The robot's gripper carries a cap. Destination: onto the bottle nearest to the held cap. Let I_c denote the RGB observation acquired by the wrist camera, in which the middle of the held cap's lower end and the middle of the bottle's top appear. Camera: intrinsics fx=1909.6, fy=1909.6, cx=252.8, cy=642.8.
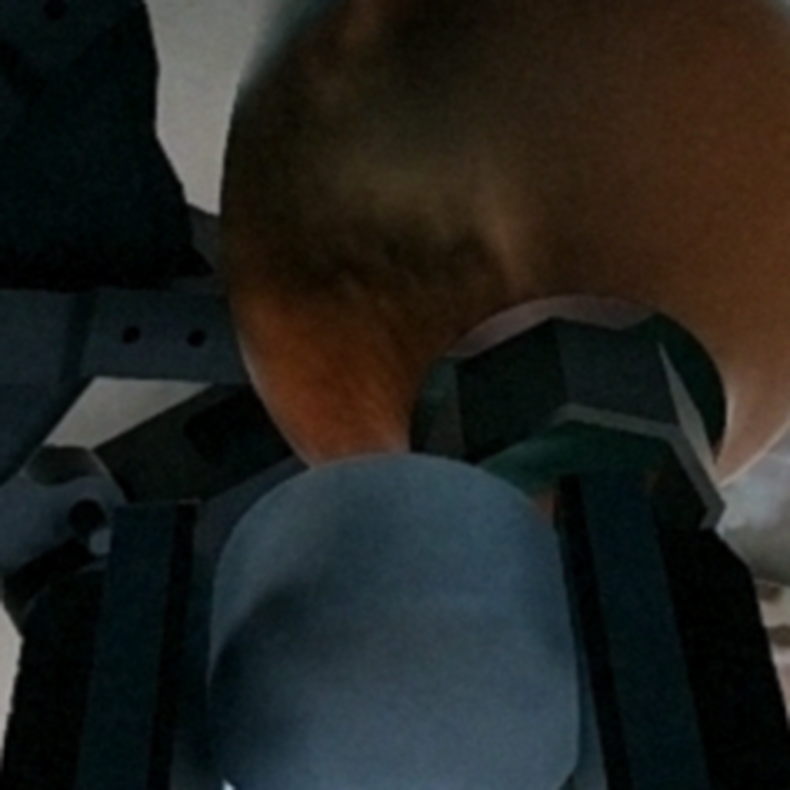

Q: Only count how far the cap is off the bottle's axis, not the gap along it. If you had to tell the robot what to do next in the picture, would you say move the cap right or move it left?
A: I'd say move it right.

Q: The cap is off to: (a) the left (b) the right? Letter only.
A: a

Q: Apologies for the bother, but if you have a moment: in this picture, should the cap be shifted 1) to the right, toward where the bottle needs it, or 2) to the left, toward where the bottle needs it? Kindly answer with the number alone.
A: 1

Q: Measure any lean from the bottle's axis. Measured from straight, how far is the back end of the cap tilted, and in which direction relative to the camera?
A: 3°, away from the camera

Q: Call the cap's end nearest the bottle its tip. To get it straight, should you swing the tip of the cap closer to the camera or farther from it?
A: farther

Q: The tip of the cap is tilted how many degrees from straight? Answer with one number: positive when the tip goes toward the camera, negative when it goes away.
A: +3°

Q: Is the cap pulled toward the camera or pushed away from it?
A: pushed

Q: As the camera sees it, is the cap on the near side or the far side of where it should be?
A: the far side
